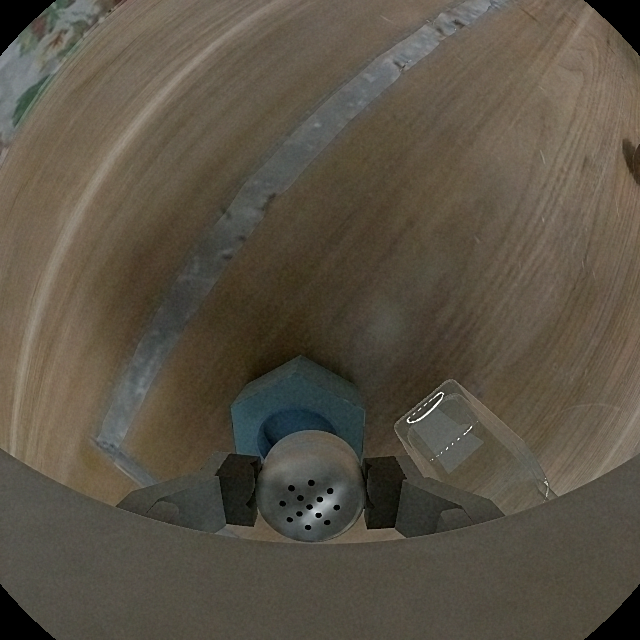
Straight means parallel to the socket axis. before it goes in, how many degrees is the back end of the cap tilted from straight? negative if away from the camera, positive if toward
+16°
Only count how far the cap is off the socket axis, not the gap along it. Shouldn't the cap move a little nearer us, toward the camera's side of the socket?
No
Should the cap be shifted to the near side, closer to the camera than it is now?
No
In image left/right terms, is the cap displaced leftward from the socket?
No
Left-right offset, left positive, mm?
-7 mm
